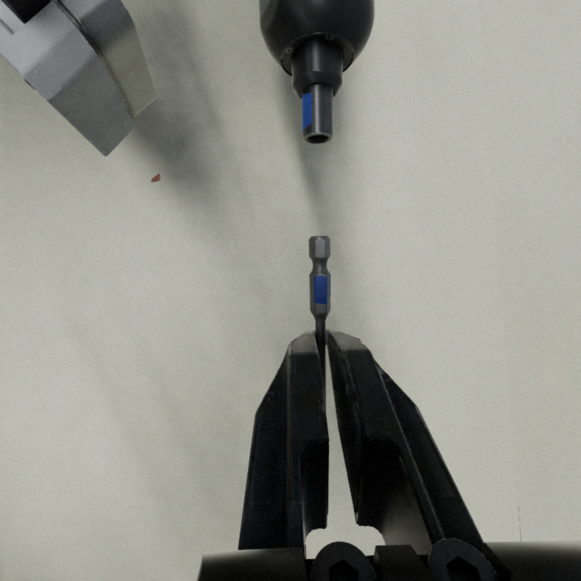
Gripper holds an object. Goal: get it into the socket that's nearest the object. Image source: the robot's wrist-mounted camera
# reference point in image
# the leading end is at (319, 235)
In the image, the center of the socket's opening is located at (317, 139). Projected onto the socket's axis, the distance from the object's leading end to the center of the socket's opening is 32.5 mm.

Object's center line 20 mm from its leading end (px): (320, 294)
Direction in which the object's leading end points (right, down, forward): [-0.03, -0.98, -0.20]
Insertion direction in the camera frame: [-0.02, -0.99, -0.13]
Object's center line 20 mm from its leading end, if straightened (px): (319, 295)
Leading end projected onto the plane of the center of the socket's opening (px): (318, 132)
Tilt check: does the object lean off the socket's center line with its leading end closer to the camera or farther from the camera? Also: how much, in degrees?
4° closer
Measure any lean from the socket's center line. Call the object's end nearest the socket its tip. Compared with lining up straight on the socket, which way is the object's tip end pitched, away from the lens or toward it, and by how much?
Toward the lens, 4°
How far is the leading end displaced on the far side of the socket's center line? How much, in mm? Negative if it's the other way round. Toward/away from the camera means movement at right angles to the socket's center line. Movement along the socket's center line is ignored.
-6.1
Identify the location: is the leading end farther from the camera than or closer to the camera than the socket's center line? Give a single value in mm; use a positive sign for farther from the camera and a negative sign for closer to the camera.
-6.1
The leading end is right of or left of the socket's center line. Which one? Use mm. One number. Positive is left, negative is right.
-0.3
